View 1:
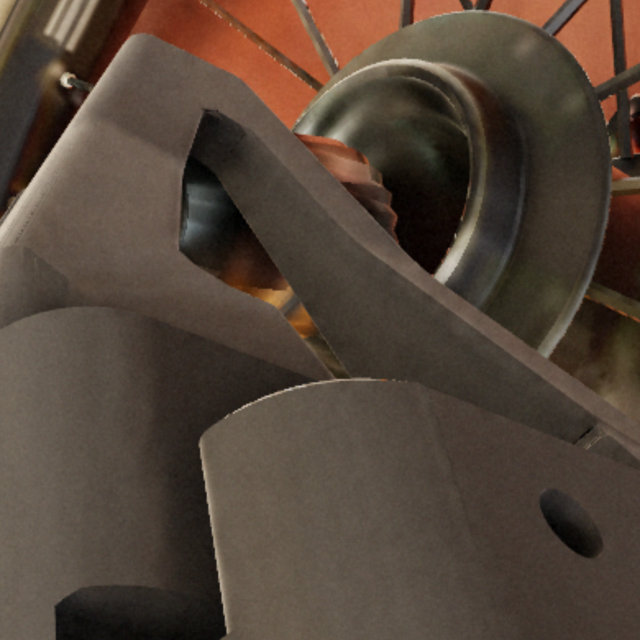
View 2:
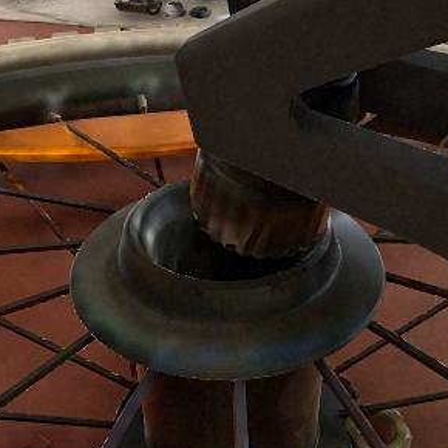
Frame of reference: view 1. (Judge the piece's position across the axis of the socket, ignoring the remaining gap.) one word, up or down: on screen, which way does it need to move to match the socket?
up

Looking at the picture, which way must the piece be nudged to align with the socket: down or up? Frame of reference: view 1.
Up

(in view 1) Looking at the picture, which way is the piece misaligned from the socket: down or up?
Down

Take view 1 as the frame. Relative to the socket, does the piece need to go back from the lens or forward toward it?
Back from the lens, 3 mm.

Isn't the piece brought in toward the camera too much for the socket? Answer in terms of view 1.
Yes

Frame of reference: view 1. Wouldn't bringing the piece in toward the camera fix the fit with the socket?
No

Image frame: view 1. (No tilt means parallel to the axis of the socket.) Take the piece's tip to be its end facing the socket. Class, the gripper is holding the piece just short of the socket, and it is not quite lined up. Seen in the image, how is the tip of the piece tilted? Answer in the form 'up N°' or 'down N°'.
up 11.8°

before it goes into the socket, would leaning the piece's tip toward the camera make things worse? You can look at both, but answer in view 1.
no
